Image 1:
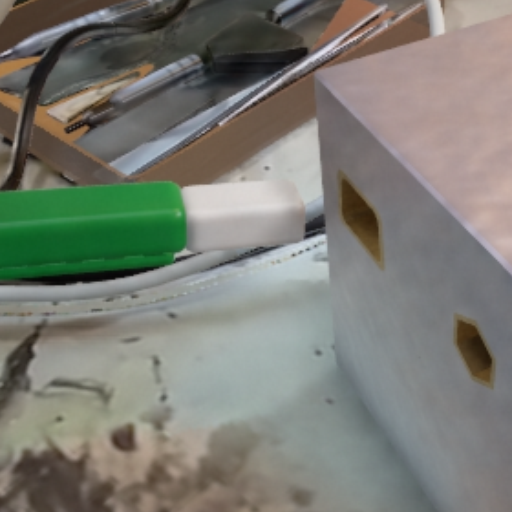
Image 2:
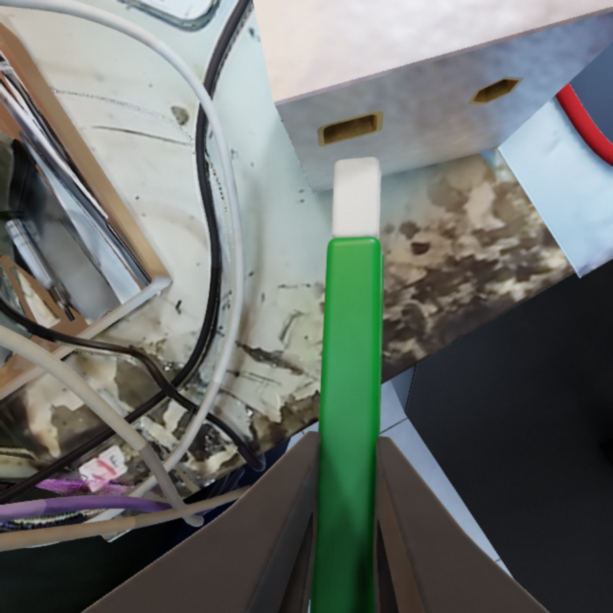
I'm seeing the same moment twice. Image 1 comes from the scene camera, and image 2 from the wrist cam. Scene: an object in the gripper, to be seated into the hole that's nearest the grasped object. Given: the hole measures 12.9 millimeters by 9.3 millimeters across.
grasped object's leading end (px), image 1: [300, 210]
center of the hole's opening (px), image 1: [359, 218]
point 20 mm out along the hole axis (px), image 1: [240, 260]
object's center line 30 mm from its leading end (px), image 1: [91, 226]
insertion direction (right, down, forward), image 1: [0.89, -0.32, 0.33]
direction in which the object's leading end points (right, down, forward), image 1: [0.97, -0.08, 0.25]
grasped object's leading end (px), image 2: [357, 163]
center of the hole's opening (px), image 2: [350, 129]
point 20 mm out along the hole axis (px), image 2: [366, 214]
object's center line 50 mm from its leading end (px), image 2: [350, 395]
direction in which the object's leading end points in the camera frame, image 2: [0.04, -1.00, 0.06]
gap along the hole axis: 10 mm
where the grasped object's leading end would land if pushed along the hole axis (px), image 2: [349, 119]
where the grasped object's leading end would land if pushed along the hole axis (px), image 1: [358, 190]
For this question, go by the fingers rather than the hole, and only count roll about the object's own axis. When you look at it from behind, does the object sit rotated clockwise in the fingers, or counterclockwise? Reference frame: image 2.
counterclockwise
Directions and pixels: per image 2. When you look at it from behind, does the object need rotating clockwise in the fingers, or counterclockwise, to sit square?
clockwise
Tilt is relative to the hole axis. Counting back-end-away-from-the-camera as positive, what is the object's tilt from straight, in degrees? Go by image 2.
-9 degrees
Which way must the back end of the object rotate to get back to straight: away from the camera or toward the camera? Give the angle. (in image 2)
Away from the camera, 9°
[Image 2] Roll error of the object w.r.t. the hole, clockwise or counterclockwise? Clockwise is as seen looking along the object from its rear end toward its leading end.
counterclockwise
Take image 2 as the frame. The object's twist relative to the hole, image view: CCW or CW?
CCW
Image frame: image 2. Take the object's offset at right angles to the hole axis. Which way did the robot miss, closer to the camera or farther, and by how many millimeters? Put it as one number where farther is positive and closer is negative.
-5 mm
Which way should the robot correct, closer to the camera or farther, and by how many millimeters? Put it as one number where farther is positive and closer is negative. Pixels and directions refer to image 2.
+5 mm
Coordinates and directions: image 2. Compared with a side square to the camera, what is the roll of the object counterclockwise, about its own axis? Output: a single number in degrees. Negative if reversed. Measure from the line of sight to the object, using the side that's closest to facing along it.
9
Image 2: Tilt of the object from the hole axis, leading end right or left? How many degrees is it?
right, 12°
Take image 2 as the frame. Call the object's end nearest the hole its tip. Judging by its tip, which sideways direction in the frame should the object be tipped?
Left
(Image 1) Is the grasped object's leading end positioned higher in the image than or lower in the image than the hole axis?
higher
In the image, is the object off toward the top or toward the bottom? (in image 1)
Top
